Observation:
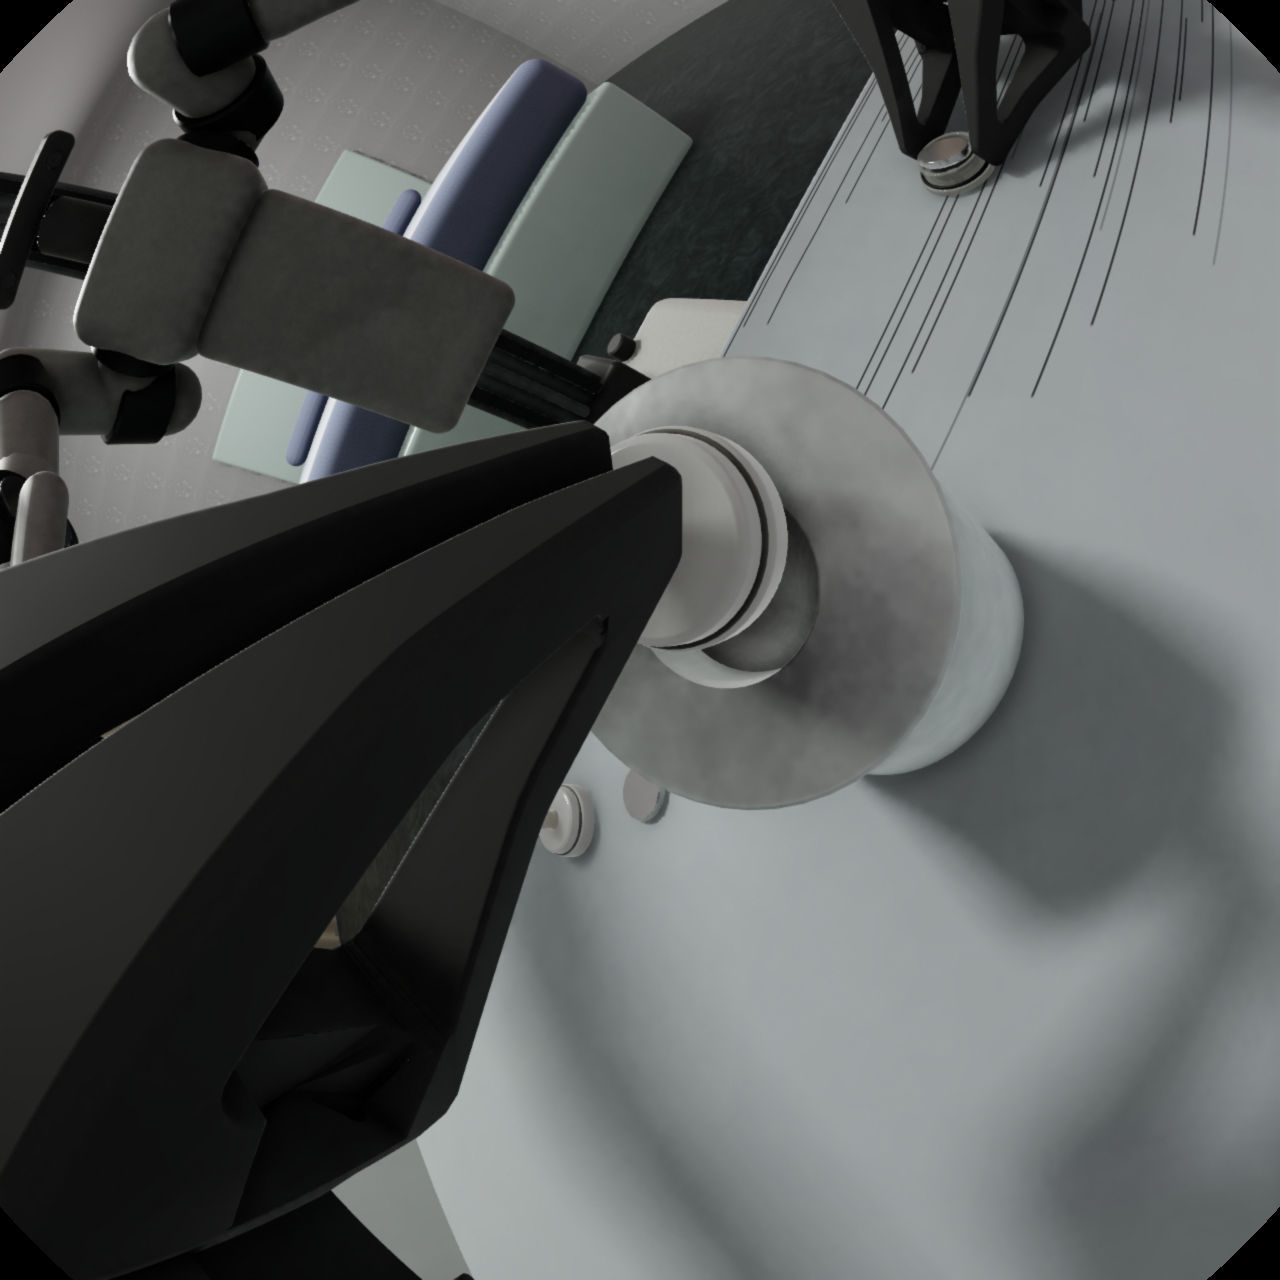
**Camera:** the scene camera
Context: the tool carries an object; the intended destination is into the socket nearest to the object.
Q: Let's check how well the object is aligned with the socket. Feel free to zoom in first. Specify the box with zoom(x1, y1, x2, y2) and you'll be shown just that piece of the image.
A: zoom(460, 240, 970, 750)
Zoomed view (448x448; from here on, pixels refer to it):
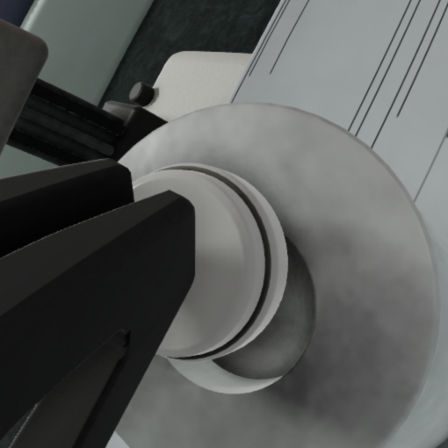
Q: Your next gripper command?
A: Tilt the object's back end 2.9 degrees toward the top of the picture and 2.2 degrees to the near side, pivoting on its leading end. Shift the object 0.68 cm toward the bottom of the picture and 0.17 cm to the near side. Then slide it straight in.
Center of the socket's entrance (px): (226, 304)
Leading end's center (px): (197, 262)
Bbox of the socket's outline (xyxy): [148, 213, 315, 393]
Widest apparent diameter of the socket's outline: 181 px
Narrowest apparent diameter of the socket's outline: 166 px
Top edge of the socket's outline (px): (224, 213)
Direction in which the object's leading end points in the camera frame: [0.53, -0.17, 0.83]
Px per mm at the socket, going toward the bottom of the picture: 6.0
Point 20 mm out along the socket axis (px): (167, 310)
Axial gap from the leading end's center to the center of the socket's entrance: 0.71 cm
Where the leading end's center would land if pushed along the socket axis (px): (216, 263)
